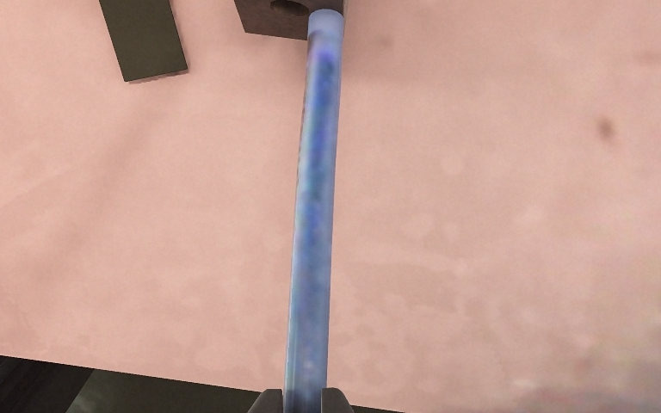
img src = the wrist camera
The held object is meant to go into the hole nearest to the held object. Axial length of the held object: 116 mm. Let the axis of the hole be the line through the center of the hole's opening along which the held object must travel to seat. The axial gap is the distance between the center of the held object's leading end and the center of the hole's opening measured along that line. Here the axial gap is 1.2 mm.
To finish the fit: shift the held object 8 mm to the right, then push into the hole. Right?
Not yet. That move goes the wrong way. Tilt the held object's rear end 4° to the left and 14° away from the viewer, pivoting on its leading end. Shift the held object 8 mm to the left. Then guide it straight in.
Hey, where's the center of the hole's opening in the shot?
[289, 8]
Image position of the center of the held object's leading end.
[326, 19]
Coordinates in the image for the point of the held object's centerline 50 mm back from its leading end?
[314, 244]
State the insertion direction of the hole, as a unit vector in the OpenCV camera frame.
[0.13, -0.99, 0.11]
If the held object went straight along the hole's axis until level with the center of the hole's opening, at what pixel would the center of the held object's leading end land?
[327, 14]
